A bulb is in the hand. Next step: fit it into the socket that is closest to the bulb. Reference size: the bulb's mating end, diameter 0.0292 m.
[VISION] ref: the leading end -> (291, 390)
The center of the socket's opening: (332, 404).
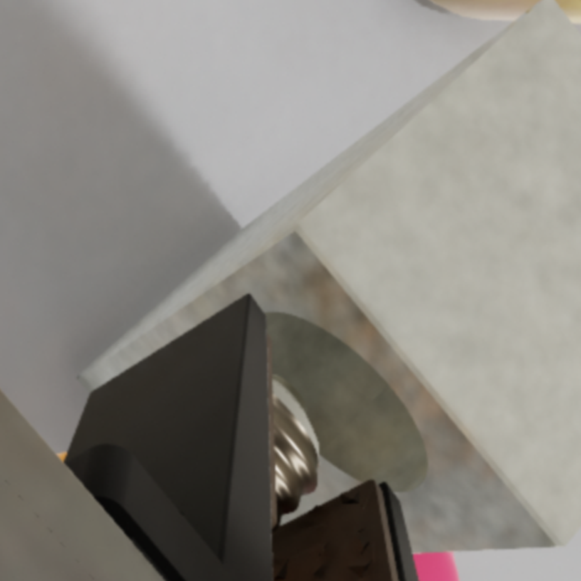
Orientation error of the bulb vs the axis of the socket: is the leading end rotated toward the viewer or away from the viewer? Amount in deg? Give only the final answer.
Toward, 5 degrees
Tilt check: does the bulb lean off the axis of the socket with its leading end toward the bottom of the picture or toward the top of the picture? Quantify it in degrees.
0 degrees
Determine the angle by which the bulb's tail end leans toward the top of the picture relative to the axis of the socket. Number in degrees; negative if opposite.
0
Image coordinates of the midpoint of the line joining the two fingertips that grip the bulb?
(247, 452)
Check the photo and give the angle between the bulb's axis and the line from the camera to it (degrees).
71 degrees
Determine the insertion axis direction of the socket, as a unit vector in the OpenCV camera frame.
[0.68, -0.66, 0.32]
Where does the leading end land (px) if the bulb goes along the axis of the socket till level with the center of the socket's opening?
(305, 376)
